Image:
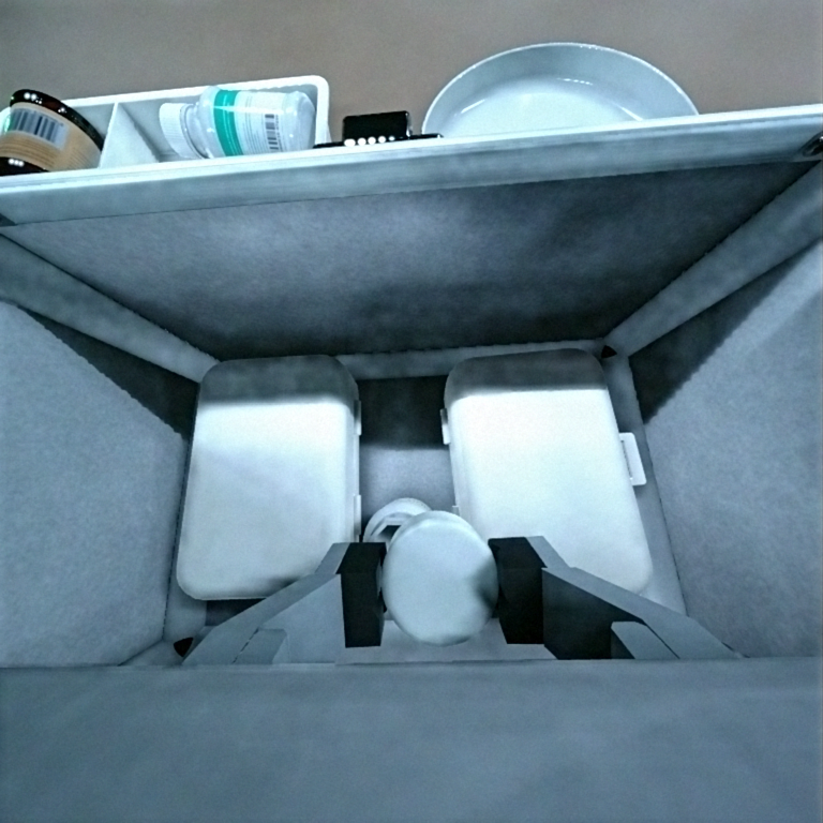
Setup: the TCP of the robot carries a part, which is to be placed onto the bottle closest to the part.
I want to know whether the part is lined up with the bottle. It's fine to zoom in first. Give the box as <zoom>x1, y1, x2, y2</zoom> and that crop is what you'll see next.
<zoom>370, 460, 580, 670</zoom>
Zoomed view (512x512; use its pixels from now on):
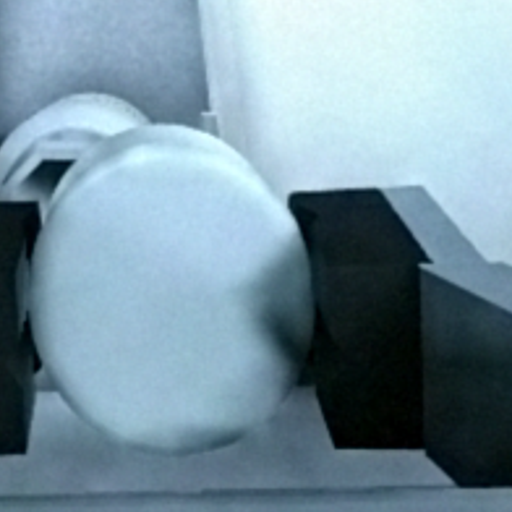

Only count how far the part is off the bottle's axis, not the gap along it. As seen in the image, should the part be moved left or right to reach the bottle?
Left

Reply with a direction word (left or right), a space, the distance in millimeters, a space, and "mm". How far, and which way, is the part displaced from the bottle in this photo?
right 13.0 mm

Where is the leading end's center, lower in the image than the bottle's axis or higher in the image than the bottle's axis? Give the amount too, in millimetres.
Higher, 1.9 mm

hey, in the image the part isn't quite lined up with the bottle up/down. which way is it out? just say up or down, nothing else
up

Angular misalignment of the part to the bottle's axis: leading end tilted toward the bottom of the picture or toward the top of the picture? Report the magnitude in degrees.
Up, 3 degrees
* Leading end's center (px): (162, 251)
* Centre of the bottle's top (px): (68, 231)
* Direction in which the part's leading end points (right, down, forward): [0.02, 0.19, 0.98]
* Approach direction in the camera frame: [0.05, 0.23, 0.97]

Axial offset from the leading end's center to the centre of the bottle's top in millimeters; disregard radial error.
Unclear when looking along the axis: roughly 12 to 24 mm. A side view would settle it.
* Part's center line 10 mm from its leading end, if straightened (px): (166, 277)
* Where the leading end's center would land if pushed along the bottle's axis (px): (158, 218)
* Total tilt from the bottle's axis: 3 degrees
